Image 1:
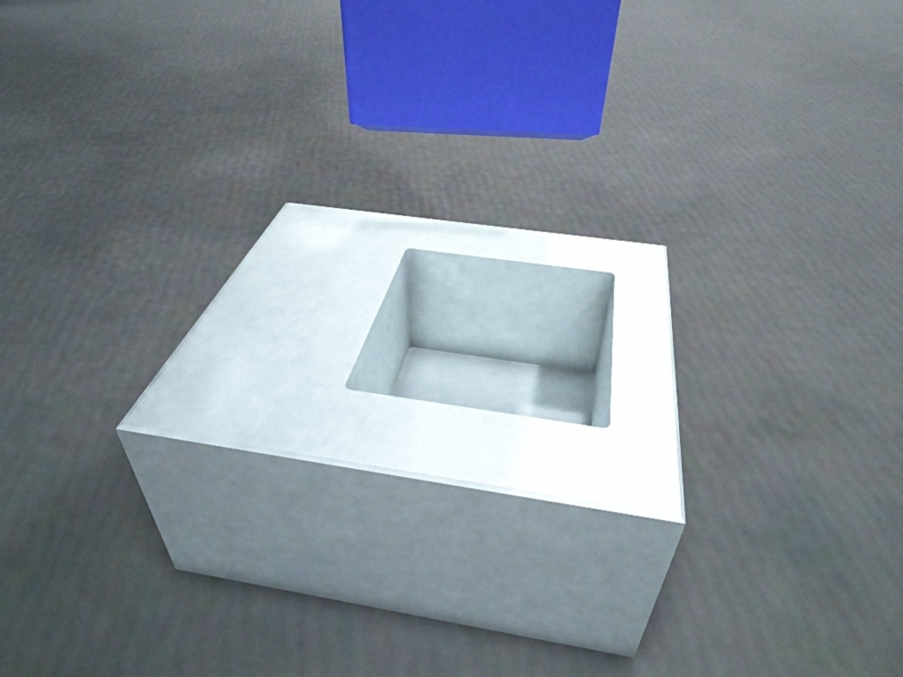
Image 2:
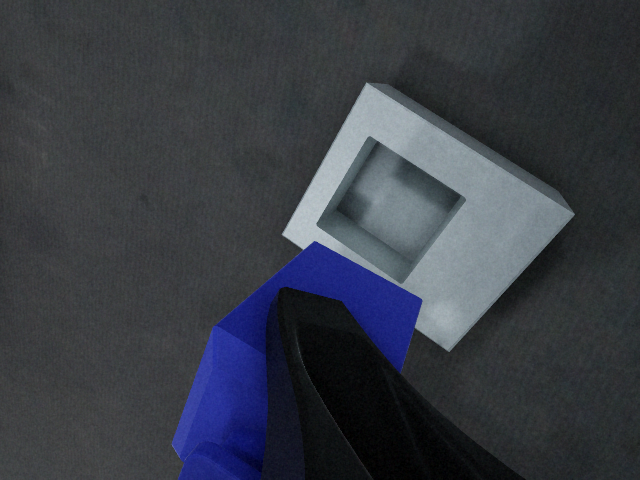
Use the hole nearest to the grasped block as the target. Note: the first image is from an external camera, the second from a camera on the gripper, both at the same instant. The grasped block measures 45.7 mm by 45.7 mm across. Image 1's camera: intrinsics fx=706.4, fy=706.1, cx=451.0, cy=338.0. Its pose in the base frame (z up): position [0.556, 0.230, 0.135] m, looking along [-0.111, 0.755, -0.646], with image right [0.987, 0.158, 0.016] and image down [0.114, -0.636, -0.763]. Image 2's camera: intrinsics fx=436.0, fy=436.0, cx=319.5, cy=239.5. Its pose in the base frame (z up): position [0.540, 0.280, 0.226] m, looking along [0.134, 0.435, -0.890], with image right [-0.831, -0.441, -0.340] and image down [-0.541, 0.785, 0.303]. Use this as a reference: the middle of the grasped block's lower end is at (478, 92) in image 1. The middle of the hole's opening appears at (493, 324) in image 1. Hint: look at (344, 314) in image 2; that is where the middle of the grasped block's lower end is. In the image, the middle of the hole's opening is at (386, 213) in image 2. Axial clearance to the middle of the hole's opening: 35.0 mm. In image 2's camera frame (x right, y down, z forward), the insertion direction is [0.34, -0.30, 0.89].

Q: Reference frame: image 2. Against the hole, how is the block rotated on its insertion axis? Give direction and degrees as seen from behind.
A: Anticlockwise 7°
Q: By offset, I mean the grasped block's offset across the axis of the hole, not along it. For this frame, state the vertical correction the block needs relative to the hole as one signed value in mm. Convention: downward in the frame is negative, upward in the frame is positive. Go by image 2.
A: +32.8 mm
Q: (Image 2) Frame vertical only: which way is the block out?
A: Toward the bottom
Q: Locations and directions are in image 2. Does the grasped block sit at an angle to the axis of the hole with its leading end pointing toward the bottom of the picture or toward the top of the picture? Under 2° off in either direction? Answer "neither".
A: neither
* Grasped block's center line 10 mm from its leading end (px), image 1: (480, 42)
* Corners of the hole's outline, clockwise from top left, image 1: (406, 247), (614, 273), (609, 428), (343, 388)
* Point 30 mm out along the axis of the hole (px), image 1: (502, 192)
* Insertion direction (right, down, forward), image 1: [-0.02, 0.76, 0.65]
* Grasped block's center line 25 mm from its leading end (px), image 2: (323, 346)
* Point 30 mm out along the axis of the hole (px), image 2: (369, 232)
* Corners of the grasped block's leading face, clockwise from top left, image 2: (316, 240), (422, 297), (371, 383), (277, 327)
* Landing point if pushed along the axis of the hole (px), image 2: (366, 279)
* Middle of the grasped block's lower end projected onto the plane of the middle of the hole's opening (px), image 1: (472, 236)
